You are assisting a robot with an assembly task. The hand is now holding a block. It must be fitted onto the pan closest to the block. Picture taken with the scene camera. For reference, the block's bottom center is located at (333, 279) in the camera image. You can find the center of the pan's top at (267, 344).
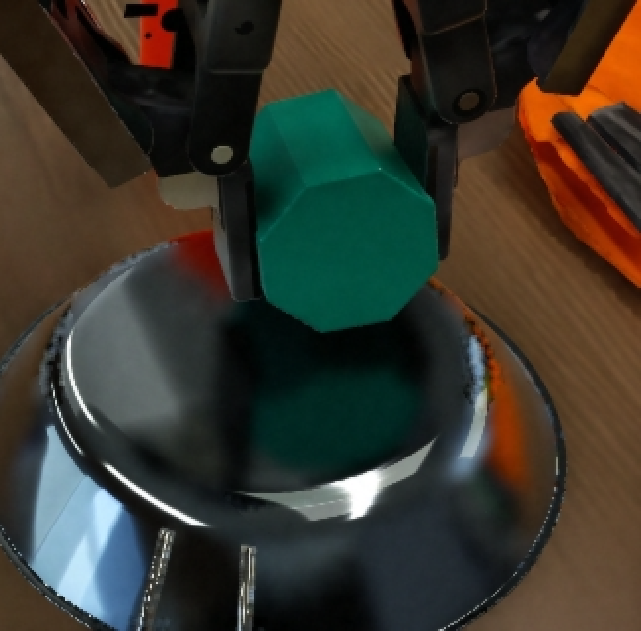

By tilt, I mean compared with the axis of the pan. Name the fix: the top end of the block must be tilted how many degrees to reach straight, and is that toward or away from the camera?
4 degrees toward the camera

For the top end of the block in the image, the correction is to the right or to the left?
right

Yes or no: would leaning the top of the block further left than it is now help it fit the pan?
no

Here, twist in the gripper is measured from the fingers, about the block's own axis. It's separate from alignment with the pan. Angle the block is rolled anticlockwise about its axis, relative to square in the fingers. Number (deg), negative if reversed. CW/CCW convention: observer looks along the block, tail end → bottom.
0

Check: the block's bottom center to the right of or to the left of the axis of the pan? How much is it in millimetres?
Right, 14.0 mm

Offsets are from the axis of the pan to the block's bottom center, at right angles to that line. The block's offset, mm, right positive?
14.0 mm

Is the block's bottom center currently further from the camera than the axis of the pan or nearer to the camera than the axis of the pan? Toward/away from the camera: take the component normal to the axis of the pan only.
Further

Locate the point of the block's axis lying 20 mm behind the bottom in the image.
(329, 204)

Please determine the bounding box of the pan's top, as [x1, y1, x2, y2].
[65, 223, 474, 499]

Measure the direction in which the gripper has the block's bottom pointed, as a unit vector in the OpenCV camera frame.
[0.14, 0.81, 0.57]

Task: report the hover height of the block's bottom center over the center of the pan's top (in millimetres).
4.3 mm

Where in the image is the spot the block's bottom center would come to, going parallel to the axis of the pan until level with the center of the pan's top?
(332, 293)

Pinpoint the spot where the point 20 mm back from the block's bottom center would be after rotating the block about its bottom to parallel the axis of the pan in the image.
(339, 207)
